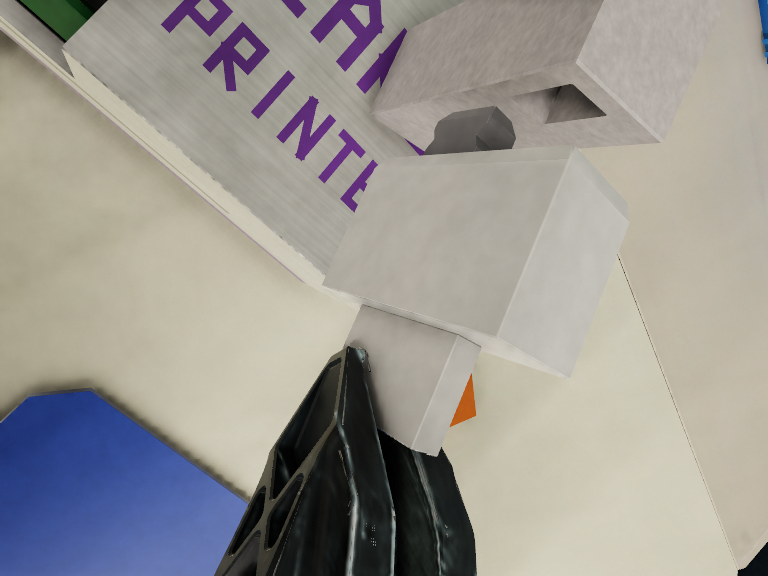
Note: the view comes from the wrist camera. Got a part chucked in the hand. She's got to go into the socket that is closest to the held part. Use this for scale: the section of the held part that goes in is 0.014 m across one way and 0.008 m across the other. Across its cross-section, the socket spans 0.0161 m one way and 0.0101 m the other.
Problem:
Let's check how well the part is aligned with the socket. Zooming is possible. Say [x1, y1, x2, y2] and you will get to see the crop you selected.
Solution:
[270, 0, 730, 460]
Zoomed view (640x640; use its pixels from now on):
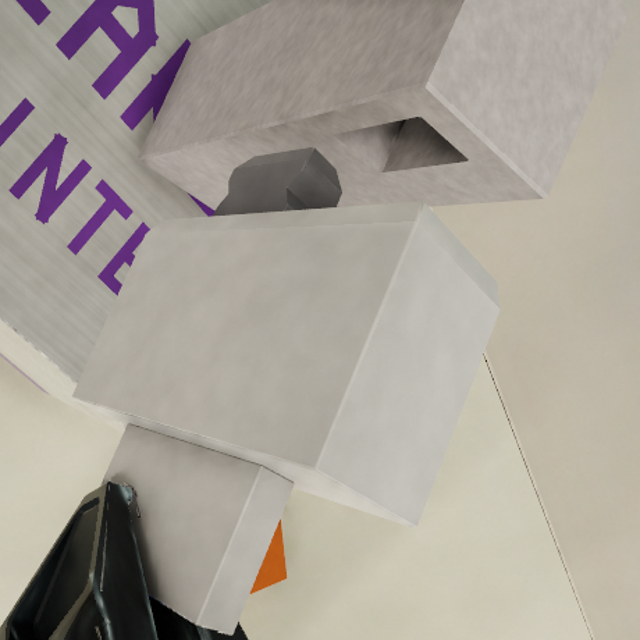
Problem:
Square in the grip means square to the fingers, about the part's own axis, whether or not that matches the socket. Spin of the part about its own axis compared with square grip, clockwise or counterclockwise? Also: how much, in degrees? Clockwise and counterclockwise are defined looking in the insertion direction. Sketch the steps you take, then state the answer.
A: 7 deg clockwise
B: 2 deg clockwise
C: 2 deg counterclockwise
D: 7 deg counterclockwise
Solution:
Across its leading end, its midline runs from (280, 147) to (308, 175)
Square in the fingers, that would run from (278, 147) to (310, 174)
So it's rolled about 7° clockwise
=> A
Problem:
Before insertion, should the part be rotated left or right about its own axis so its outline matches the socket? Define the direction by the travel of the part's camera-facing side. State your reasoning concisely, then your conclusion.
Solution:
Across its leading end, its midline runs from (280, 147) to (308, 175)
Matched to the socket, that would run from (277, 148) to (311, 174)
So it's rolled about 8° right
=> left
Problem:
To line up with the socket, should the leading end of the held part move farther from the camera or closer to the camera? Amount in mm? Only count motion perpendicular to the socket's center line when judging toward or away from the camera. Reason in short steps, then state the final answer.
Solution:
Leading end at (294, 161), socket at (398, 147)
Gap along the axis ≈ 6.9 mm
Pushed straight in, it lands at (315, 115)
Its miss has a component of 2.0 px farther from the camera
Scale that way ≈ 3.5 px/mm
Offset = 2.0 / 3.5 = 0.6 mm
=> 0.6 mm closer
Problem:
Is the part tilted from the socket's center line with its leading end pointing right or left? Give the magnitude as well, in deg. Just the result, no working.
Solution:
1 deg left
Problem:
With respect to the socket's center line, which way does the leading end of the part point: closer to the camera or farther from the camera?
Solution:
farther
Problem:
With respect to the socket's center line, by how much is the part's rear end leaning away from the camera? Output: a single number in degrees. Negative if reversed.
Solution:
-5
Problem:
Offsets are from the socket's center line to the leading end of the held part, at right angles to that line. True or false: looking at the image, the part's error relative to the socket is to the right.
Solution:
False
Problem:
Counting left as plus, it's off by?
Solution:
11.8 mm
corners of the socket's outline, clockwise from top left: (333, 134), (420, 116), (470, 161), (380, 172)
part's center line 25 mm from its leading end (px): (222, 328)
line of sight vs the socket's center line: 65 deg
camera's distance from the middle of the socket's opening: 11.0 cm
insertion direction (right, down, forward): [0.42, -0.91, 0.03]
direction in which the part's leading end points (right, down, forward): [0.40, -0.91, 0.12]
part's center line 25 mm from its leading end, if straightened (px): (217, 329)
